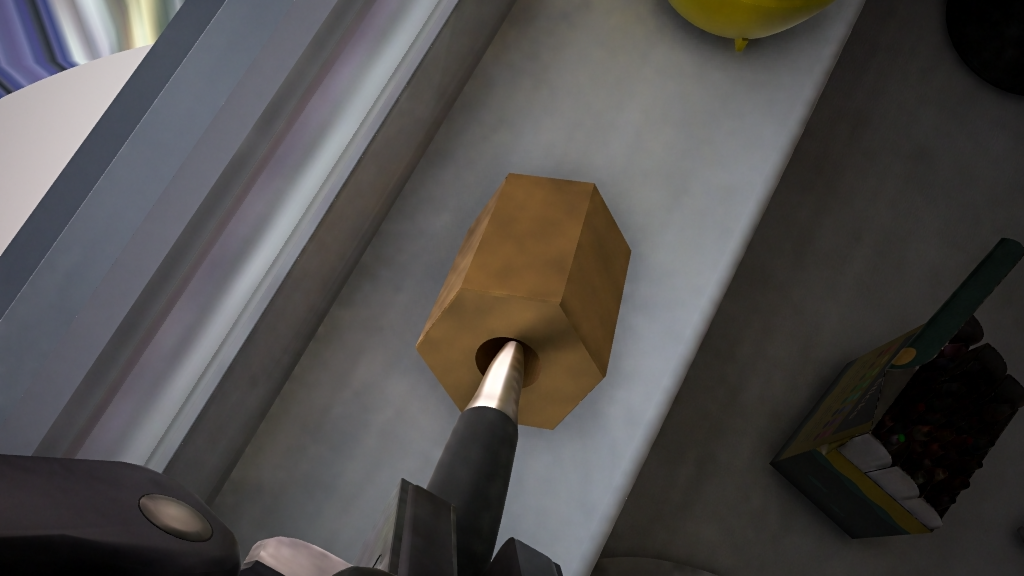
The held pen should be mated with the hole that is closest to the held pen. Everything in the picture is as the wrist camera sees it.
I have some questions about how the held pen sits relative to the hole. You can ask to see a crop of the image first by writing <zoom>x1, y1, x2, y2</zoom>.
<zoom>380, 230, 610, 460</zoom>
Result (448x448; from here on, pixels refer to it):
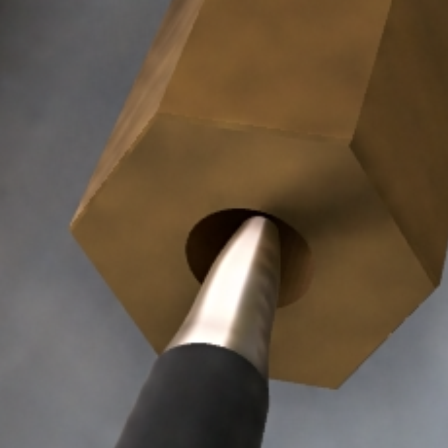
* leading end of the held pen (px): x=260, y=231
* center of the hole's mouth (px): x=250, y=260
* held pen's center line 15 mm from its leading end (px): x=228, y=329
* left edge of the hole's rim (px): x=186, y=239
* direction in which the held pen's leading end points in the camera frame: [0.18, -0.50, 0.85]
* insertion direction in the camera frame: [0.21, -0.59, 0.78]
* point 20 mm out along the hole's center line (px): x=200, y=413
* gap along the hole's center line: 1.2 mm
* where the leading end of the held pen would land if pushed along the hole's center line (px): x=263, y=222

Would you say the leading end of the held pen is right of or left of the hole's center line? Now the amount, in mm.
0.1 mm right

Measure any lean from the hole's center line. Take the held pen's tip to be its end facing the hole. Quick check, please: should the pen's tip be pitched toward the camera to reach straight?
Yes

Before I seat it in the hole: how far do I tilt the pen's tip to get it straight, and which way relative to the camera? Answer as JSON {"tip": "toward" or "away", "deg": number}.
{"tip": "toward", "deg": 6.7}

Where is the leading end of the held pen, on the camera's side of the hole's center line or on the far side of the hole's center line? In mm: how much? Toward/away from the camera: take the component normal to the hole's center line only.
4.9 mm to the camera's side
